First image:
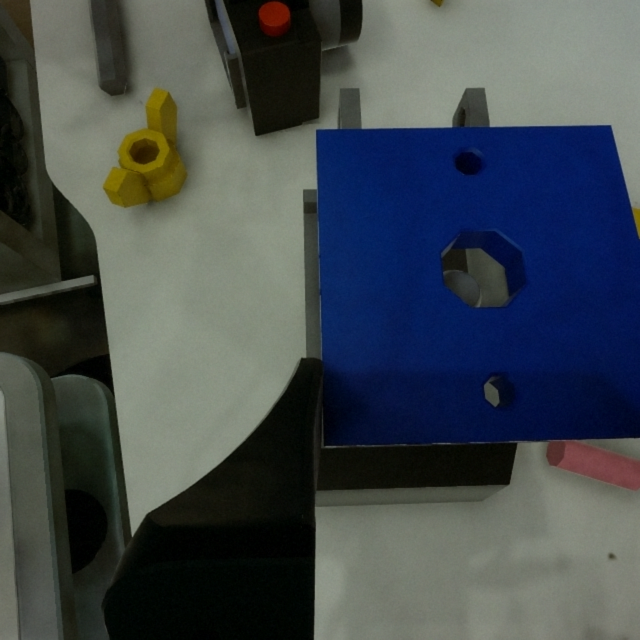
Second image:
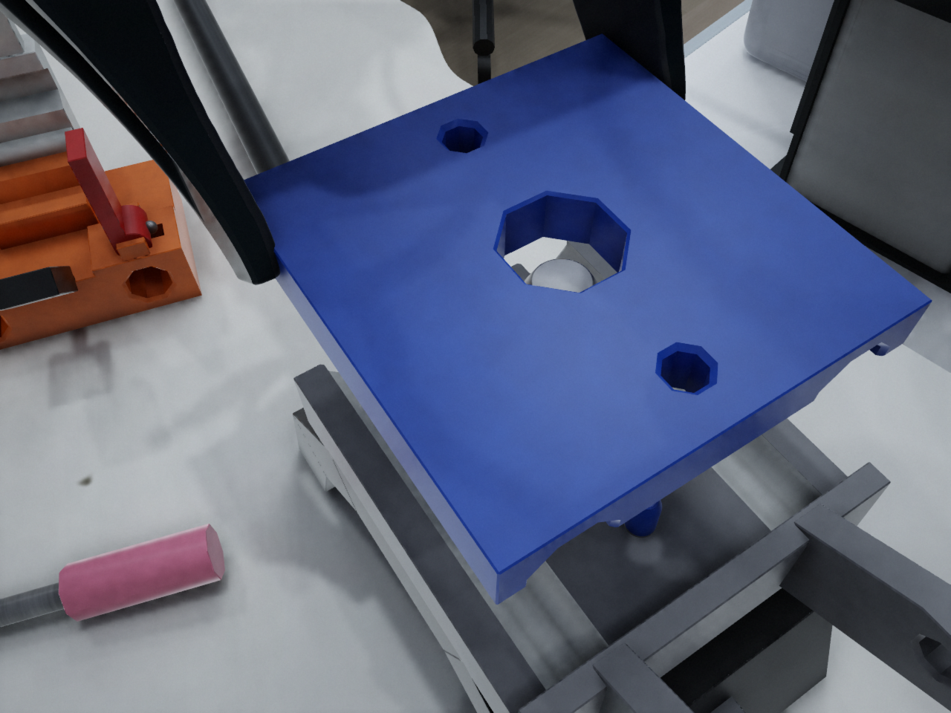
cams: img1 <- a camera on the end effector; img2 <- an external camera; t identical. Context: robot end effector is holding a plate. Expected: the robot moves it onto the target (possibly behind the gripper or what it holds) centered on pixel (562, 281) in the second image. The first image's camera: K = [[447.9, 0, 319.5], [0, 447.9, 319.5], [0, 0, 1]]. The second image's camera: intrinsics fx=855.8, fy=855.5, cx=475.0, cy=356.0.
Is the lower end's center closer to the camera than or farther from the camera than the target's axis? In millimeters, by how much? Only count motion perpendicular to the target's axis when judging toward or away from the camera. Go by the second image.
2.5 mm closer
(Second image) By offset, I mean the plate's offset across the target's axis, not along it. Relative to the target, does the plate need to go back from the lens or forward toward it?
Back from the lens, 2.5 mm.
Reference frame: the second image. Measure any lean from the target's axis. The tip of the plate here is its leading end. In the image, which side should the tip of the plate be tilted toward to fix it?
Right
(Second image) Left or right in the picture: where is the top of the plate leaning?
Right
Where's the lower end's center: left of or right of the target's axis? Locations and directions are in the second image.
Left
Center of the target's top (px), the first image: (459,290)
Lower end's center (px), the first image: (469,283)
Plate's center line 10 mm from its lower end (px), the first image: (481,270)
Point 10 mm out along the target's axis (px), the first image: (471,278)
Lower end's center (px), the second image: (557,284)
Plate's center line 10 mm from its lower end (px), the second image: (561,248)
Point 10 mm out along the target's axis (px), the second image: (565,245)
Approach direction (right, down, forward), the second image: [0.02, 0.59, 0.81]
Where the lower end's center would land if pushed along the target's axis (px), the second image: (556,290)
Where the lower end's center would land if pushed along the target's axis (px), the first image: (467,285)
